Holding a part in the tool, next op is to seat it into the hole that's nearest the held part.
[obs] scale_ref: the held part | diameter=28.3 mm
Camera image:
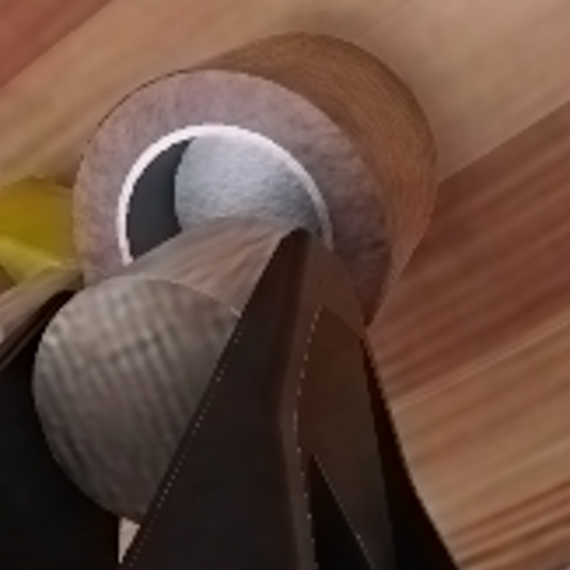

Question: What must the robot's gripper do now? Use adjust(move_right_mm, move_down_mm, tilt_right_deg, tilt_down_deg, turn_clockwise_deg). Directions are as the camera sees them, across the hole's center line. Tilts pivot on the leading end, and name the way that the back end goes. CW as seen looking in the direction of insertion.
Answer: adjust(-9.0, -5.7, -2, 5, 0)
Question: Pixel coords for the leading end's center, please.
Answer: x=246, y=323
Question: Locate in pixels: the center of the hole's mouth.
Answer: x=220, y=238
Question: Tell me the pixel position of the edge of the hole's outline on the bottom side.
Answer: x=217, y=334
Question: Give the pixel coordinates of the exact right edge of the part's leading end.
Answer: x=355, y=339
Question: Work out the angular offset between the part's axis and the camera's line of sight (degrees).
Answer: 24.9
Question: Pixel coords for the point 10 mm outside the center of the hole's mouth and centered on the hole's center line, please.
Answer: x=193, y=260
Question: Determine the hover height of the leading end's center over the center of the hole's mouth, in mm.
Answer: 14
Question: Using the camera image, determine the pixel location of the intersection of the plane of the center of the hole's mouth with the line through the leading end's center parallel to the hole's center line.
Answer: x=280, y=285
